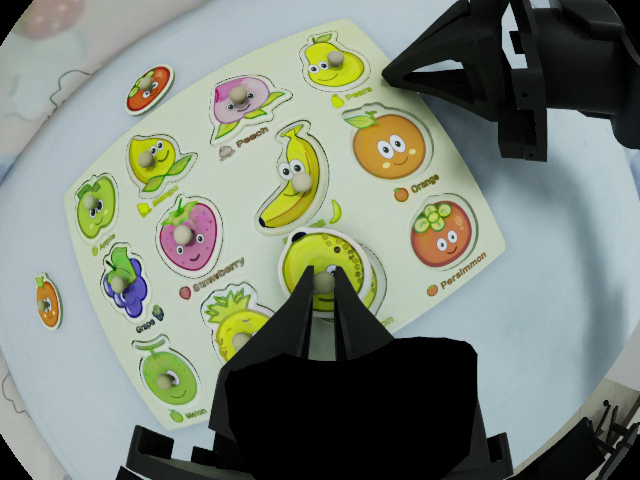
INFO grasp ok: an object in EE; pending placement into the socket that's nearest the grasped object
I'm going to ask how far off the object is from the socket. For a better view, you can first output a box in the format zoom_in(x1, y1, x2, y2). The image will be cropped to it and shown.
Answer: zoom_in(230, 120, 460, 350)
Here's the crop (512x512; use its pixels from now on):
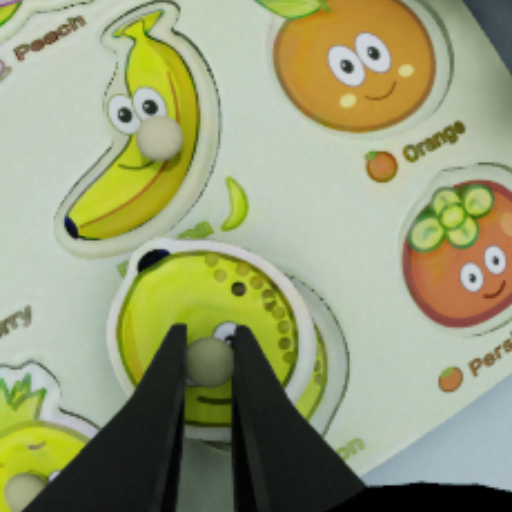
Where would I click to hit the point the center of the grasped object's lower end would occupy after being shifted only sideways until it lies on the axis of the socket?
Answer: (258, 369)
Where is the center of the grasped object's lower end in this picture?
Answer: (210, 343)
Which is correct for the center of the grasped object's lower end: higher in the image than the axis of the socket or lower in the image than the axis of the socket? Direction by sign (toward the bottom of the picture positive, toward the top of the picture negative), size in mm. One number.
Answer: -6.5
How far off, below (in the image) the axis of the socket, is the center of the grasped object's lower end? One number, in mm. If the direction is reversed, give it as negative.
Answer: -6.5
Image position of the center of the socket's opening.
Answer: (254, 364)
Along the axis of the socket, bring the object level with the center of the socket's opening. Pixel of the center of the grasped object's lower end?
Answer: (209, 340)
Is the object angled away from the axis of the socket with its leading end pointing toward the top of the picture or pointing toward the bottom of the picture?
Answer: Up
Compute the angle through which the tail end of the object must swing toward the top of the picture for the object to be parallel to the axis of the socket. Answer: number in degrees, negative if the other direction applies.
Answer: +16
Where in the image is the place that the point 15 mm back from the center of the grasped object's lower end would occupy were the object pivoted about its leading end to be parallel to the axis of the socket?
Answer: (212, 348)
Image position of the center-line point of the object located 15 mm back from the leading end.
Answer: (210, 366)
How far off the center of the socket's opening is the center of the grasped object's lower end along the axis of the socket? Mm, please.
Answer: Unclear when looking along the axis: about 2 to 18 mm. A side view would help.
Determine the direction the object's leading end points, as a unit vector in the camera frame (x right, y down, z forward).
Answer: [0.02, -0.22, 0.98]
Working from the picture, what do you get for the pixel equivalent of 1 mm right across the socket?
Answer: 3.8
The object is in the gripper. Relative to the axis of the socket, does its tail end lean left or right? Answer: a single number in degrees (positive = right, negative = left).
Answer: -2
